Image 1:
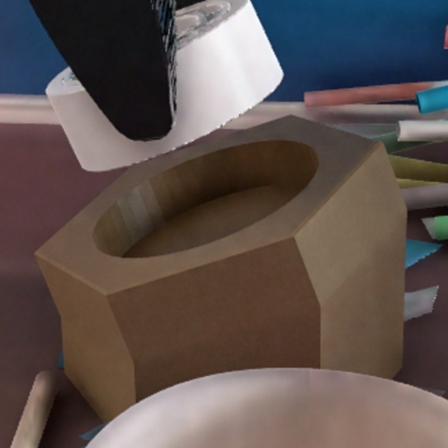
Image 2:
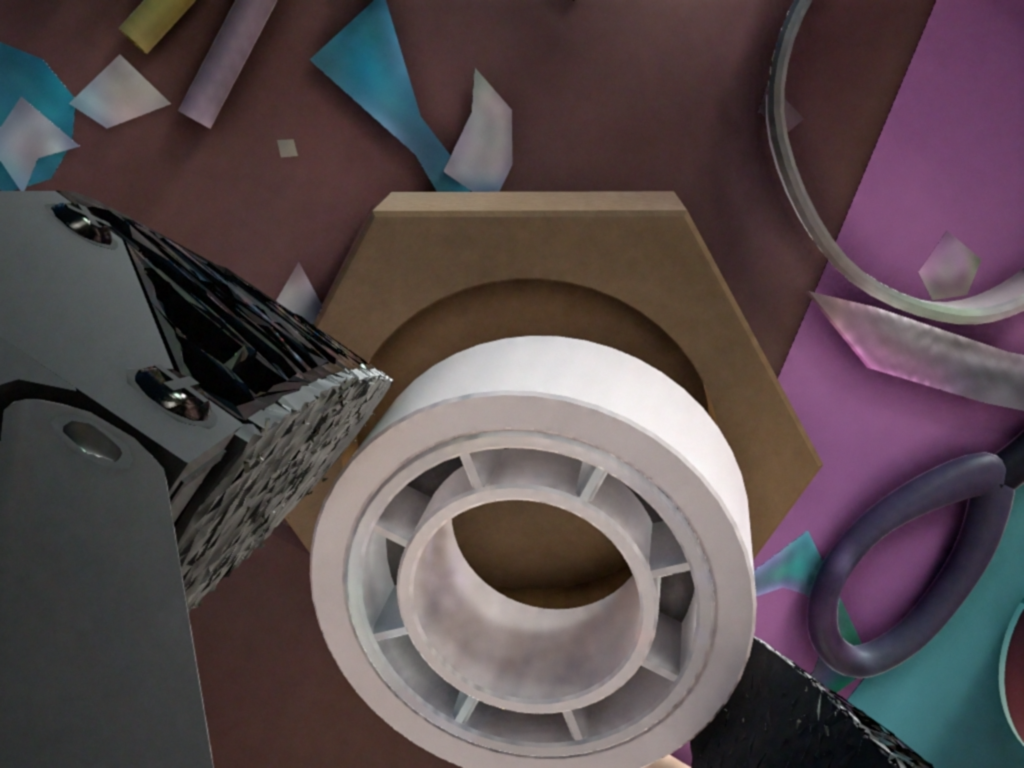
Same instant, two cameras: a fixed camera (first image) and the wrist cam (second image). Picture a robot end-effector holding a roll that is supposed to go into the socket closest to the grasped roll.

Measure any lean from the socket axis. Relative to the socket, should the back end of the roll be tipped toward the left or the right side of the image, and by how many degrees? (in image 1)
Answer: Toward the right side, 3.9 degrees
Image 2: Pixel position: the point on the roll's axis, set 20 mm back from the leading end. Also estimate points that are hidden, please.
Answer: [525, 602]
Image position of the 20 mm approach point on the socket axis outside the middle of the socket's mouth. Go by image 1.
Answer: [175, 122]
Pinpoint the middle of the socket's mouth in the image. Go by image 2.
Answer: [529, 463]
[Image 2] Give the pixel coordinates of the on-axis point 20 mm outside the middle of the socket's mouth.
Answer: [525, 522]
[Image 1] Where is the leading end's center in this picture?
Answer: [182, 119]
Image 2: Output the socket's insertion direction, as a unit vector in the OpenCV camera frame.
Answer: [0.04, -0.32, 0.95]
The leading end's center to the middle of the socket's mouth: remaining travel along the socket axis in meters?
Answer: 0.0210 m
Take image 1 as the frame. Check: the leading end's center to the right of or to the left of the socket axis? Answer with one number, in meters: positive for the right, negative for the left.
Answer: 0.0017
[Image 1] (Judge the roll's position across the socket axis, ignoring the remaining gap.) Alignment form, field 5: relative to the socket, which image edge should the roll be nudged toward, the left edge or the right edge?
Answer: Left edge
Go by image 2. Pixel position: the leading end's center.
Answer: [548, 521]
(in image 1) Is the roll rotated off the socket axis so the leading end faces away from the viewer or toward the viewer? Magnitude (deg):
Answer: Toward, 6.3°
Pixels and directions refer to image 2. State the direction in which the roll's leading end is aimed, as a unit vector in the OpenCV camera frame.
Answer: [0.17, -0.34, 0.92]
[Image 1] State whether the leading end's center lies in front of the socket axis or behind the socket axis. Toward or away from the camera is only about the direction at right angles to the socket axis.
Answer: In front
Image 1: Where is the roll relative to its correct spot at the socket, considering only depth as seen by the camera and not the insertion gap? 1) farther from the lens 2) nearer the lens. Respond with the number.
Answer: 2
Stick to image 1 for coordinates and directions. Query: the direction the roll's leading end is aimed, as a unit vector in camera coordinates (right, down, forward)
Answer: [0.42, 0.89, 0.20]
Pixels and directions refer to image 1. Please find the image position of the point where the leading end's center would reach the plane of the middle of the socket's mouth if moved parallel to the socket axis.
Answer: [212, 198]
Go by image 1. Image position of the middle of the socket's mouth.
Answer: [204, 196]
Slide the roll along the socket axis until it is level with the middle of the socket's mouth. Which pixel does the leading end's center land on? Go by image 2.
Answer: [550, 459]
